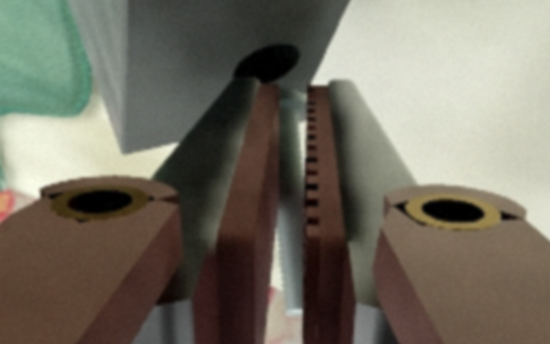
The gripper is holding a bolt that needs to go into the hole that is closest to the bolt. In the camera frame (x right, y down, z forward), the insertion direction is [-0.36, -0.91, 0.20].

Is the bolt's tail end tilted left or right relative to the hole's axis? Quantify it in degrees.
left, 15°
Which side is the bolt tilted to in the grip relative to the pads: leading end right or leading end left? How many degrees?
left, 8°
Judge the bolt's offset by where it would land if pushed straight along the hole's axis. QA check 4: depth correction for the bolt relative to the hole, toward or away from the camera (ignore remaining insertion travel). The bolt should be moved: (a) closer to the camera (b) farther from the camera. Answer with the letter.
a
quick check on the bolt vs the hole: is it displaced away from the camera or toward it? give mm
away from the camera, 2 mm
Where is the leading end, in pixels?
(278, 95)
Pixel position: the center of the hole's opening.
(266, 66)
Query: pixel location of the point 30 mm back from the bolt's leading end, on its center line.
(298, 267)
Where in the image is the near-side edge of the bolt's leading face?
(272, 82)
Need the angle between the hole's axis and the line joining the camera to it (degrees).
62°
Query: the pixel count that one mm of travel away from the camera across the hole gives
2.9
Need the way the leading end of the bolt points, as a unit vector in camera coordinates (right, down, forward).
[-0.12, -0.97, 0.20]
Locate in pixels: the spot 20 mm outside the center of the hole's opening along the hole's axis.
(310, 171)
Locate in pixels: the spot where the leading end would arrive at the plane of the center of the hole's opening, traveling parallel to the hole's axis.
(268, 72)
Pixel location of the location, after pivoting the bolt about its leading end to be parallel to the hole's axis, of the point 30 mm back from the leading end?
(344, 256)
